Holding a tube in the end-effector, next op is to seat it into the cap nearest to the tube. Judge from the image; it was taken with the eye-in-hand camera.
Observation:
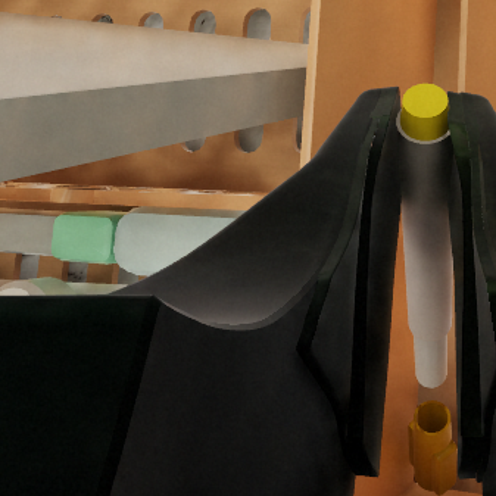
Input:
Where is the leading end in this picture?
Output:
(431, 372)
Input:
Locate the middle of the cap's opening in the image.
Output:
(432, 417)
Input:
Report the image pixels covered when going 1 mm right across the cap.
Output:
3.8
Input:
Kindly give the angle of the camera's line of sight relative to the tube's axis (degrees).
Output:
24
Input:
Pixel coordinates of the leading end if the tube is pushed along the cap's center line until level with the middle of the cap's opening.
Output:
(431, 429)
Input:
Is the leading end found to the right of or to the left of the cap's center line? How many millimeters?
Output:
0 mm
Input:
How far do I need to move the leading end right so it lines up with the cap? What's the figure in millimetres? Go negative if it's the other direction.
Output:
0
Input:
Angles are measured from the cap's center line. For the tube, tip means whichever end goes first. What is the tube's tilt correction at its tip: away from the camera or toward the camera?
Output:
The tip needs 9° toward the camera.
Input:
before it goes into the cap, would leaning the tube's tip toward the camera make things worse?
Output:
no
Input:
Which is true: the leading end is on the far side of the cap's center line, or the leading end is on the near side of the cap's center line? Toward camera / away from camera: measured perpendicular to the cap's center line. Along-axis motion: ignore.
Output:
Near side
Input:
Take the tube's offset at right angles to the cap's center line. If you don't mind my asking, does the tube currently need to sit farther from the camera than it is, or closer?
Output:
farther
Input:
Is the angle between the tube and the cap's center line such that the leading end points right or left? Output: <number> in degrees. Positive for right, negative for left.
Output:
0
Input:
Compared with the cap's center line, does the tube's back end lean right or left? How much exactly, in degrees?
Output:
0 degrees
